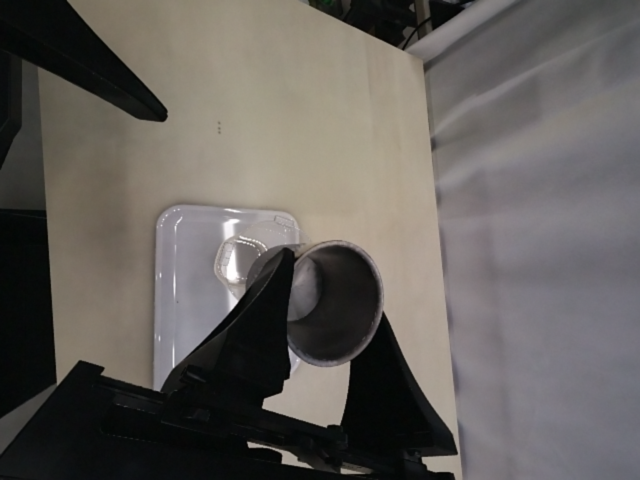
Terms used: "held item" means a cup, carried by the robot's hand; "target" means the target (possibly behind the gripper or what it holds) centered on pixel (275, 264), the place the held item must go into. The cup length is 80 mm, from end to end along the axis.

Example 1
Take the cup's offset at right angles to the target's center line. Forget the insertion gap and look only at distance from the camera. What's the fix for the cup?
Move it toward the camera.

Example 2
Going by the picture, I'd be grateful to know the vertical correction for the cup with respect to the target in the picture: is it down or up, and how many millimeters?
Up, 14 mm

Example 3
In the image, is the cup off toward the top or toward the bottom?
Bottom
